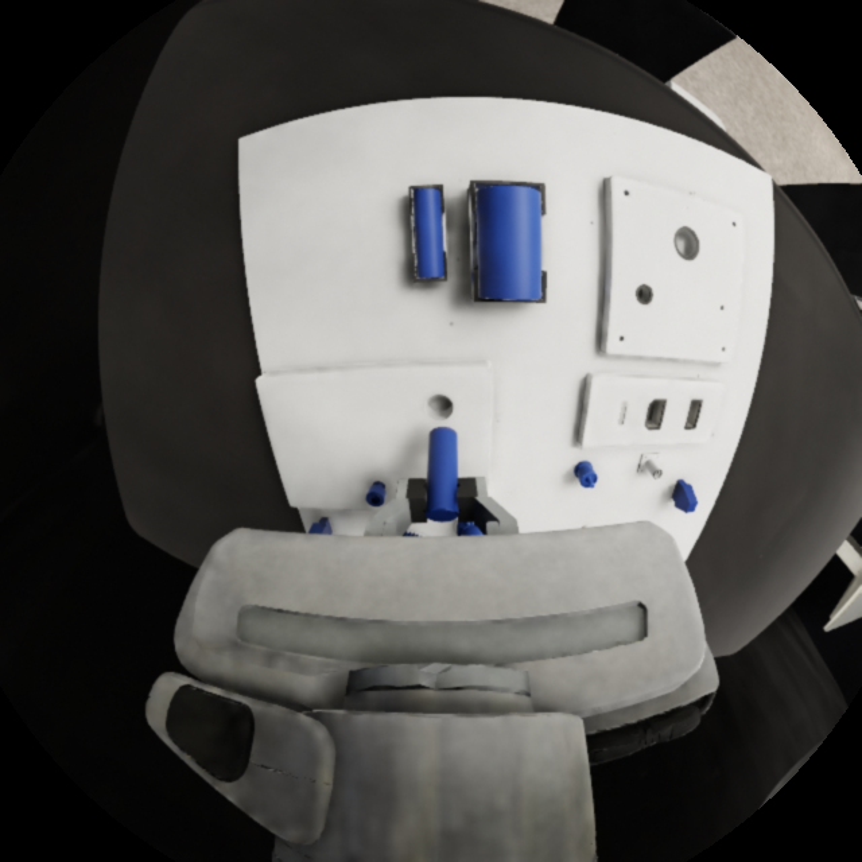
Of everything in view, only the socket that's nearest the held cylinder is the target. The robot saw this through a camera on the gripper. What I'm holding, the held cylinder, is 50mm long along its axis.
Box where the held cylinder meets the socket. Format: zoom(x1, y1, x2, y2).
zoom(350, 340, 530, 520)
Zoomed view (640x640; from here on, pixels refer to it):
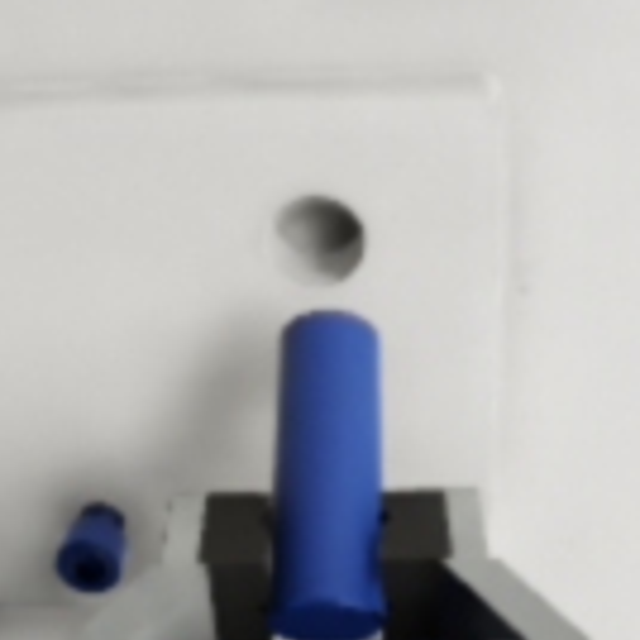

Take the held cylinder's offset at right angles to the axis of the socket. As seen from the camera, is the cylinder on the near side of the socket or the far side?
far

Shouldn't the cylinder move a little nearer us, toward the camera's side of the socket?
Yes

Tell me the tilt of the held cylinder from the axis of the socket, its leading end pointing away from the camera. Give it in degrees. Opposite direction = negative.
-25

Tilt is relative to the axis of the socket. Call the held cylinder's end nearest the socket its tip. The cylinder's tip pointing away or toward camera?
toward

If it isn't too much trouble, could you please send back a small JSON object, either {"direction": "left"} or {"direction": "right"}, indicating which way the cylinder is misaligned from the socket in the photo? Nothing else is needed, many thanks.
{"direction": "right"}

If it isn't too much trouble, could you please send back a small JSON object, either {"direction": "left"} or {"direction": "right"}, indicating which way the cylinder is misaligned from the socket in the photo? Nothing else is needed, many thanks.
{"direction": "right"}

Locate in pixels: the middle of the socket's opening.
[314, 243]

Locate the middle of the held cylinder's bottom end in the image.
[329, 338]

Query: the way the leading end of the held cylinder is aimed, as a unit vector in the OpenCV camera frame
[0.03, -0.79, 0.61]

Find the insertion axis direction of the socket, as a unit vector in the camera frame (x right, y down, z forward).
[0.06, -0.45, 0.89]

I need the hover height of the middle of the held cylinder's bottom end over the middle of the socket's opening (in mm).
16.8

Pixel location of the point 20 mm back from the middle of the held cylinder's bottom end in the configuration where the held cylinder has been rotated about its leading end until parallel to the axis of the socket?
[326, 402]

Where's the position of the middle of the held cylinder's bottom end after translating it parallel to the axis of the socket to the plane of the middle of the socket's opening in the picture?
[332, 293]
